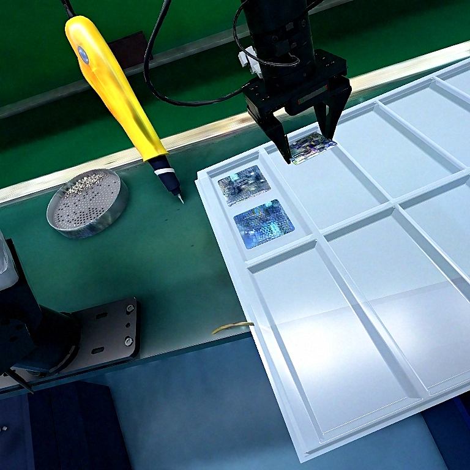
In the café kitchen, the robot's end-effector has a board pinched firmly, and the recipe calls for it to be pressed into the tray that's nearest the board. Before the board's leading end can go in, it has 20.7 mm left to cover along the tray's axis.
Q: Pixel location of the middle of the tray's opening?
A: x=318, y=170

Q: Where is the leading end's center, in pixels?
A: x=306, y=147

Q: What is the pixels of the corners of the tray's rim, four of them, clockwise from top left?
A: x=263, y=147, x=318, y=124, x=390, y=200, x=319, y=230

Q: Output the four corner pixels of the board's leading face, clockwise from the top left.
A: x=278, y=150, x=315, y=132, x=338, y=144, x=296, y=165

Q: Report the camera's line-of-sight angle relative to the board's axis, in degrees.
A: 66°

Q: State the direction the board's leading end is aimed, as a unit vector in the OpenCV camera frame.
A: [0.40, 0.72, 0.56]

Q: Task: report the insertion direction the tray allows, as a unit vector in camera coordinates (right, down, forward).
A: [0.22, 0.54, 0.81]

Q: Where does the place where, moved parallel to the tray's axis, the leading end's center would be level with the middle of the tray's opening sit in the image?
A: x=306, y=159

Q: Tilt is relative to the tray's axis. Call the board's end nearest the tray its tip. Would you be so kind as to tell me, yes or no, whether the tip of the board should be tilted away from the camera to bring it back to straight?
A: Yes

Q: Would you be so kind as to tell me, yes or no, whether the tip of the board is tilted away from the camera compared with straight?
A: No

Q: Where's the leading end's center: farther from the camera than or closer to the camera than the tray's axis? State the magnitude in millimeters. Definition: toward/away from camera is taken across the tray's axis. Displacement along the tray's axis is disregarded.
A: farther, 23.2 mm

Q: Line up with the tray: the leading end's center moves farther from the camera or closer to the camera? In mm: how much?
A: closer, 23.2 mm

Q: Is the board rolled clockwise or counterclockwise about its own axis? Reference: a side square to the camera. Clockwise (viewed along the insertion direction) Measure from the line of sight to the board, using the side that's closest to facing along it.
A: counterclockwise

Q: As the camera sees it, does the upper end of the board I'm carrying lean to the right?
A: No

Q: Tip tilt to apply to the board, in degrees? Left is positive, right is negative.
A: +14°

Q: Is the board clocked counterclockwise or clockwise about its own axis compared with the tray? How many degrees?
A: clockwise, 1°
